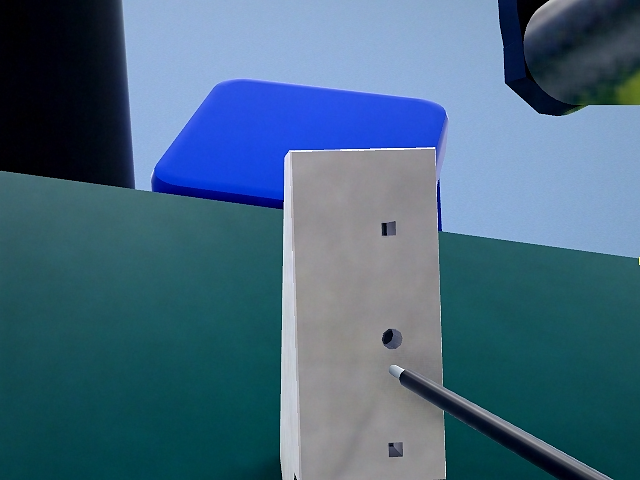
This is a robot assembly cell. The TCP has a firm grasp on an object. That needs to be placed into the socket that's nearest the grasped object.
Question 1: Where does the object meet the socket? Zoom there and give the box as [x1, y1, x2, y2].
[340, 300, 480, 440]
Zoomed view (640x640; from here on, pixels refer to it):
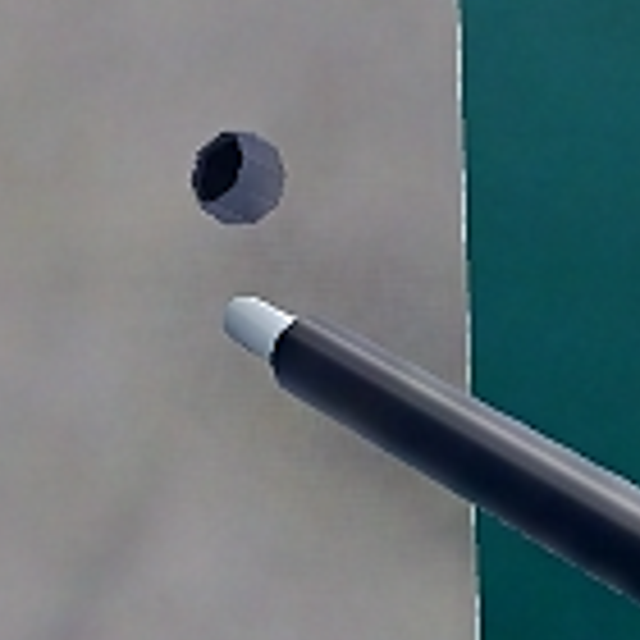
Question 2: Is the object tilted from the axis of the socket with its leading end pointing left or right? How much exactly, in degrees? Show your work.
Leading end at (244, 319)
30 mm back along its center line: (462, 446)
If it were straight, that would be at (357, 391)
The difference has a component of 107.5 px right
At about 22.43 px/mm, that's 107.5 / 22.43 = 4.8 mm
Its back end leans asin(4.8 / 30) = 9° that way, so its leading end points left
Answer: left, 9°
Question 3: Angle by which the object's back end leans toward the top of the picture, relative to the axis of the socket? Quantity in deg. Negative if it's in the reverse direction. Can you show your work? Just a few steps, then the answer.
Leading end at (244, 319)
30 mm back along its center line: (462, 446)
If it were straight, that would be at (357, 391)
The difference has a component of 57.3 px toward the bottom of the picture
At about 22.81 px/mm, that's 57.3 / 22.81 = 2.5 mm
Its back end leans asin(2.5 / 30) = 5° that way, so its leading end points toward the top of the picture
Answer: -5
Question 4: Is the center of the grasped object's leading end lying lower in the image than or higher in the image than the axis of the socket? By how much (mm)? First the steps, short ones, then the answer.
Leading end at (244, 319), socket at (238, 178)
Gap along the axis ≈ 2.6 mm
Pushed straight in, it lands at (235, 313)
Its miss has a component of 135.4 px toward the bottom of the picture
Scale that way ≈ 19.87 px/mm
Offset = 135.4 / 19.87 = 6.8 mm
Answer: lower, 6.8 mm
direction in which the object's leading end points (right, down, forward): [-0.26, -0.07, 0.96]
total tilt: 10°
